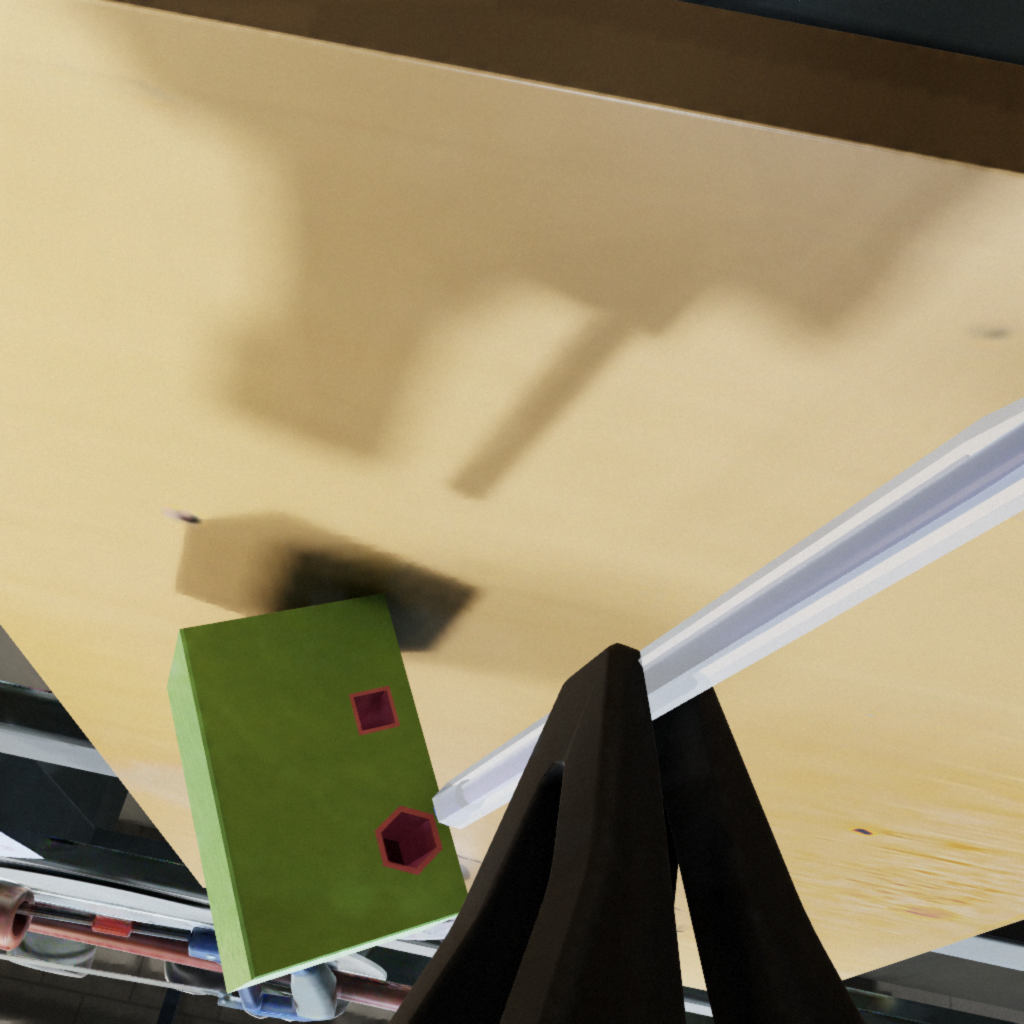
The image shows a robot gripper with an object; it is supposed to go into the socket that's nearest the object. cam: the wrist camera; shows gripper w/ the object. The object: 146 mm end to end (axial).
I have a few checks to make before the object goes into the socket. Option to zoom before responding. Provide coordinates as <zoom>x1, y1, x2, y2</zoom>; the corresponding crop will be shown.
<zoom>330, 740, 590, 1000</zoom>
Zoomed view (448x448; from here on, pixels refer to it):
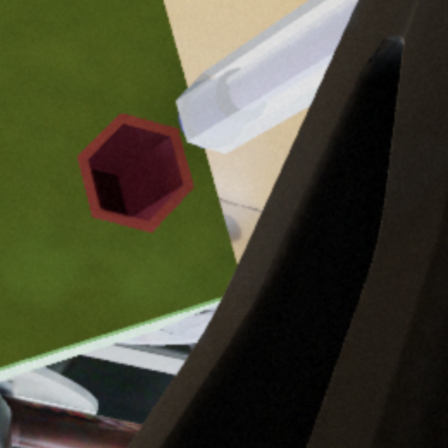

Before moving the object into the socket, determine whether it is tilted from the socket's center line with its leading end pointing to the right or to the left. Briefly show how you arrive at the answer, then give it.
Leading end at (209,120)
30 mm back along its center line: (332,43)
If it were straight, that would be at (308,49)
The difference has a component of 24.3 px to the right
At about 10.91 px/mm, that's 24.3 / 10.91 = 2.2 mm
Its tail end leans asin(2.2 / 30) = 4° that way, so its leading end points to the left
Answer: Left

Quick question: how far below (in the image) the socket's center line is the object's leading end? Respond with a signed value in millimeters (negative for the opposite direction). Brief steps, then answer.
Leading end at (209,120), socket at (135,172)
Gap along the axis ≈ 36.1 mm
Pushed straight in, it lands at (120,183)
Its miss has a component of 12.7 px toward the bottom of the picture
Scale that way ≈ 8.85 px/mm
Offset = 12.7 / 8.85 = 1.4 mm
Answer: +1.4

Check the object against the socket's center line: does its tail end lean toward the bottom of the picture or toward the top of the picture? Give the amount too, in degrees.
1 degree up
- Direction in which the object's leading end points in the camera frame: [-0.40, 0.44, 0.80]
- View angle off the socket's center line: 18 degrees
